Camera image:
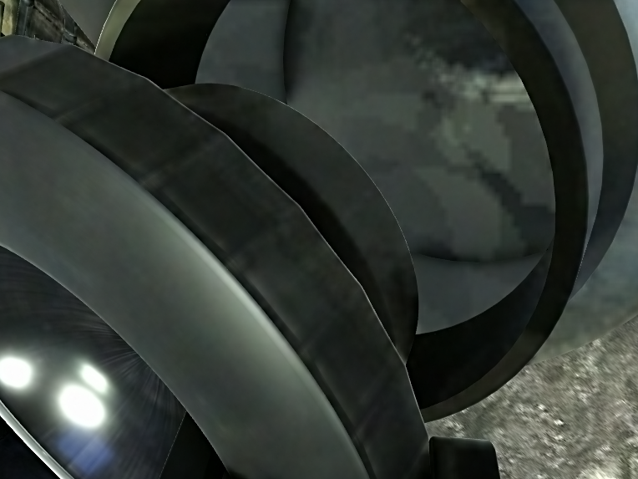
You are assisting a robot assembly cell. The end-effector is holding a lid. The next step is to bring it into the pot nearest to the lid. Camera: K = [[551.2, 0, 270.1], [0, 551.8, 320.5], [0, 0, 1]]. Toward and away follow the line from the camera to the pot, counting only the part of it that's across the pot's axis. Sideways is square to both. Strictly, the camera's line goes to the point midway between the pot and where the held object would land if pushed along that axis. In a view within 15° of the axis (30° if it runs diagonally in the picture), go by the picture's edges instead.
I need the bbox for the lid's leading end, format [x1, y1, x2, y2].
[124, 80, 421, 395]
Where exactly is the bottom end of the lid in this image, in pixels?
(254, 262)
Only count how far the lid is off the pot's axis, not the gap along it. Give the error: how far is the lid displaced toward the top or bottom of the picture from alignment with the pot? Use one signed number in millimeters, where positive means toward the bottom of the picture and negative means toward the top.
+1.6 mm
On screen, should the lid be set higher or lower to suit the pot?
higher
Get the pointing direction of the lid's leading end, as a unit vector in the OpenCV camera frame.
[0.56, -0.58, 0.59]
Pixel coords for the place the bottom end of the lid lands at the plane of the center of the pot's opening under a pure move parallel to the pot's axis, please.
(277, 243)
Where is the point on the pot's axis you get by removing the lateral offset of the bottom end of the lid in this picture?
(261, 245)
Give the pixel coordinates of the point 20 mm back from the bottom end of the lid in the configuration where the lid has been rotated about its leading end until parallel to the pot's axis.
(190, 317)
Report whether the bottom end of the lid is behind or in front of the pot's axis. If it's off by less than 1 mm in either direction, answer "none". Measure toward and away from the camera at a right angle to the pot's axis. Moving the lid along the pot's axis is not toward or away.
Behind
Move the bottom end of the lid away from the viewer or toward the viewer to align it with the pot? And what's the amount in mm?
4.0 mm toward
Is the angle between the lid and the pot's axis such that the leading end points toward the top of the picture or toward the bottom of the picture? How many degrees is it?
1° up
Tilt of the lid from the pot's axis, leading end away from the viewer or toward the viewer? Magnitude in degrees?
9° toward
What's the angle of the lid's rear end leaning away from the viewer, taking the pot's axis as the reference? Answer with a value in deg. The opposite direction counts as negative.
9
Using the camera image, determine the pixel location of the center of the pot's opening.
(284, 226)
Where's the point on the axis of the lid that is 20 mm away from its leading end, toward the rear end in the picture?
(183, 326)
